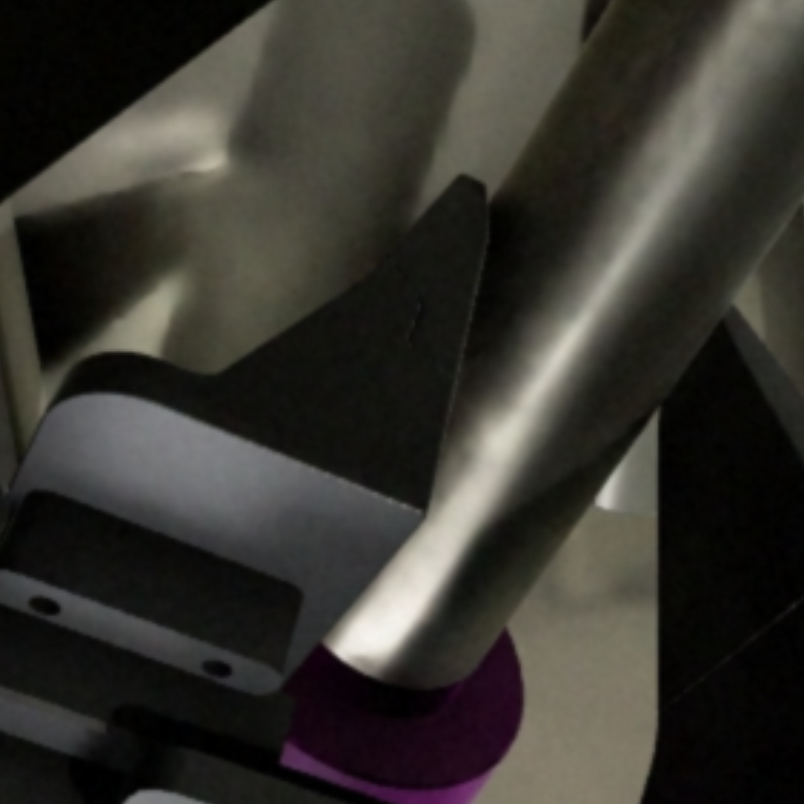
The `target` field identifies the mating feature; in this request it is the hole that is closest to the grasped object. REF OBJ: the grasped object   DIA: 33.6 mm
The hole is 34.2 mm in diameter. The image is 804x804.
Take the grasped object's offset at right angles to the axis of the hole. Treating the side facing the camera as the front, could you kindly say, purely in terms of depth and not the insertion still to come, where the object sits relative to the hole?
In front of it

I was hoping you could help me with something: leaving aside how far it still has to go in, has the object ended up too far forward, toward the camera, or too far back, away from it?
forward

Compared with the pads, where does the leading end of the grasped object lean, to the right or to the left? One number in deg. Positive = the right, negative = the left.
0

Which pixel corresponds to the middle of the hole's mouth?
(367, 620)

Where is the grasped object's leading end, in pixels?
(386, 593)

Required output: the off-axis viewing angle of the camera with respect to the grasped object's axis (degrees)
50 degrees

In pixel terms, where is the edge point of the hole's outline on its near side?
(322, 690)

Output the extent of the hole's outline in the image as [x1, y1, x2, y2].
[262, 534, 466, 719]

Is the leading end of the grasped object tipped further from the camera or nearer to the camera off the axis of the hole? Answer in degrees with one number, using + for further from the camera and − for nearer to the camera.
+4

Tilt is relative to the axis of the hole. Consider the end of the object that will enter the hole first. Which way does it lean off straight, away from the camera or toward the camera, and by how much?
Away from the camera, 4°

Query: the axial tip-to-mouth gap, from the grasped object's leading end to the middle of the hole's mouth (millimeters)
8 mm

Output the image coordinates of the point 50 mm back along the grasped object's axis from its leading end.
(552, 336)

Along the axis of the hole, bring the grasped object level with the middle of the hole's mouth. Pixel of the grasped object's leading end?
(361, 631)

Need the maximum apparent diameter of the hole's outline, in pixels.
229 px

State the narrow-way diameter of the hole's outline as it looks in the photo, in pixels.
151 px
